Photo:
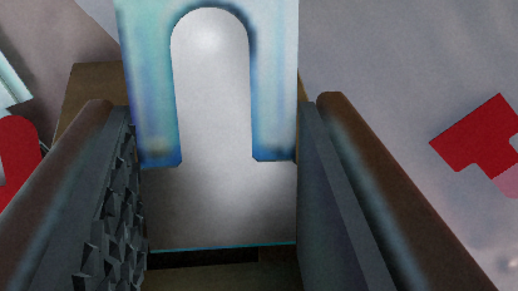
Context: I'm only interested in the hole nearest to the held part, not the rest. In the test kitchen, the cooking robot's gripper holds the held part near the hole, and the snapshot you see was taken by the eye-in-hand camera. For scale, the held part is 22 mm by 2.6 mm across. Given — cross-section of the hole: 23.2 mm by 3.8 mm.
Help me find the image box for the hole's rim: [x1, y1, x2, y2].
[110, 245, 261, 273]
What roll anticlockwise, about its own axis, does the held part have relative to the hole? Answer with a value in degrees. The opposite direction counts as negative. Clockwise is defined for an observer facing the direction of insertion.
-2
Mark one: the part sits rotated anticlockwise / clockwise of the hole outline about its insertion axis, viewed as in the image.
clockwise
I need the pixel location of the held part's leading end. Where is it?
[223, 246]
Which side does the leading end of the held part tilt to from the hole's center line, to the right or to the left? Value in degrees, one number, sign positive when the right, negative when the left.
1
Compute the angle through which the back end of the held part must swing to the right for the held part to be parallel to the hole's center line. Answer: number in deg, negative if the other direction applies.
1
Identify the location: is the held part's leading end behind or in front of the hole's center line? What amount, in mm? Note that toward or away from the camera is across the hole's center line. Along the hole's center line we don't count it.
in front, 1 mm
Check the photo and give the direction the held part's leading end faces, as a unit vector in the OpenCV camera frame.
[0.04, 0.82, 0.58]
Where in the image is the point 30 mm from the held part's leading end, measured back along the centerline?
[211, 66]
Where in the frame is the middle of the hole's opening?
[185, 258]
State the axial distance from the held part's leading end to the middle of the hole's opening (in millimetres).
3 mm
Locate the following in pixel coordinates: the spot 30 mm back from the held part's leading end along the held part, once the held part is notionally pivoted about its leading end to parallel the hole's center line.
[214, 69]
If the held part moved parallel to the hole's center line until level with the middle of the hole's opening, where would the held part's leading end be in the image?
[223, 259]
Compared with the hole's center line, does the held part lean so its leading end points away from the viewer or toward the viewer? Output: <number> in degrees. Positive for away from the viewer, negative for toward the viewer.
-2
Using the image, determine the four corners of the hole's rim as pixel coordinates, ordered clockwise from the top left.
[112, 256], [258, 245], [261, 261], [110, 273]
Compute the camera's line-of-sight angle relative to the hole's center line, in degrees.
47°
